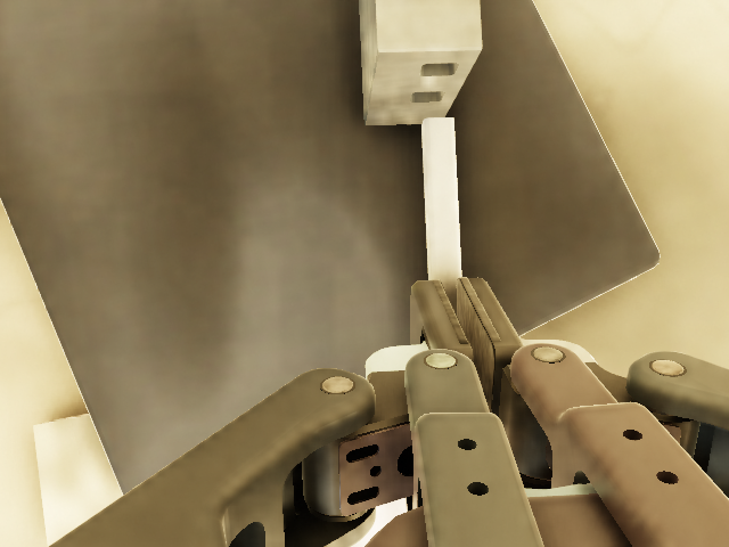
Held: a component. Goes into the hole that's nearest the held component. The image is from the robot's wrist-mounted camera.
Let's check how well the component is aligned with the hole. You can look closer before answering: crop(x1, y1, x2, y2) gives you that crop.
crop(330, 80, 520, 270)
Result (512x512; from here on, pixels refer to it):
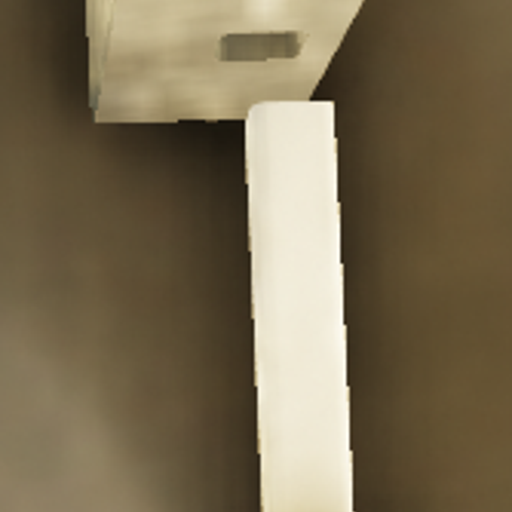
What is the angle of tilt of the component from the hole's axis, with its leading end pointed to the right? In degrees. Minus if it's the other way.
0.2
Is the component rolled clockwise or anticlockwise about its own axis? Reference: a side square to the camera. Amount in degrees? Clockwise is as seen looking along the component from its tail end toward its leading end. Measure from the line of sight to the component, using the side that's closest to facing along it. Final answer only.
Clockwise, 9.0°
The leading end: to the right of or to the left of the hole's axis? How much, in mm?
Right, 2 mm
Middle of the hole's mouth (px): (260, 46)
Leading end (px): (288, 113)
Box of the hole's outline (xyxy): [211, 31, 310, 61]
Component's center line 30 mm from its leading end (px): (304, 455)
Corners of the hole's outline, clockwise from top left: (221, 33), (310, 31), (297, 59), (211, 61)
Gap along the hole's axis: 6 mm
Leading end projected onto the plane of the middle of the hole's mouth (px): (284, 45)
